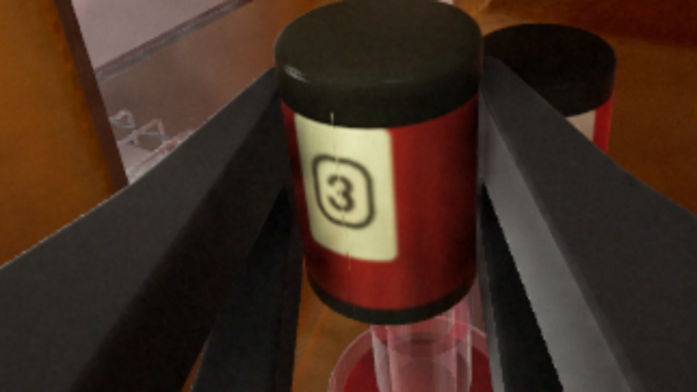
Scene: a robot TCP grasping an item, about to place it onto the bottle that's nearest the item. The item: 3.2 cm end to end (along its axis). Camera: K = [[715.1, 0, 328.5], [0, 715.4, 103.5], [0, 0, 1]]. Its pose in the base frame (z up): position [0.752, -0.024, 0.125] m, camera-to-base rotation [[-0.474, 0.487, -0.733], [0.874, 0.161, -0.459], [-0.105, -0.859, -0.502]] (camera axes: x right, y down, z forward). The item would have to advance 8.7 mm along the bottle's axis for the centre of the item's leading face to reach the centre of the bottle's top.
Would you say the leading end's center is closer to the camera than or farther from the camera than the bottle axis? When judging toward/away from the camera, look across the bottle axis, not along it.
Farther
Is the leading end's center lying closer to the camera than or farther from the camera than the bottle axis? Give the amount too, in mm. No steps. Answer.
Farther, 1 mm
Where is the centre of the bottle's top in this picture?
(419, 316)
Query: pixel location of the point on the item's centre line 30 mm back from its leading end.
(376, 45)
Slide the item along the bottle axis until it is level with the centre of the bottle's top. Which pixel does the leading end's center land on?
(395, 309)
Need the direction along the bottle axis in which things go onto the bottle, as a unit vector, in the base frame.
[0.00, 0.00, -1.00]
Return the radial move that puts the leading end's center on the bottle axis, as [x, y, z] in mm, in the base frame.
[-0.1, 3.5, 0.0]
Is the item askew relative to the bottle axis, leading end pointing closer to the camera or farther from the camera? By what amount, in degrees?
Closer, 1°
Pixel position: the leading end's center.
(391, 260)
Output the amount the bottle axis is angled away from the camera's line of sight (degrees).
43°
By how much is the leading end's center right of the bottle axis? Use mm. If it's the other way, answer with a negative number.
-3
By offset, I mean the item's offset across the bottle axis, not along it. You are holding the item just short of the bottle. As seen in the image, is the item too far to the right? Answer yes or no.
No
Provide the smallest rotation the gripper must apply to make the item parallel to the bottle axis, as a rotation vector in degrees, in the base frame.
[0, 1, 0]
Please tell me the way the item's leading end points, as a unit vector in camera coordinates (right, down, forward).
[0.09, 0.87, 0.49]
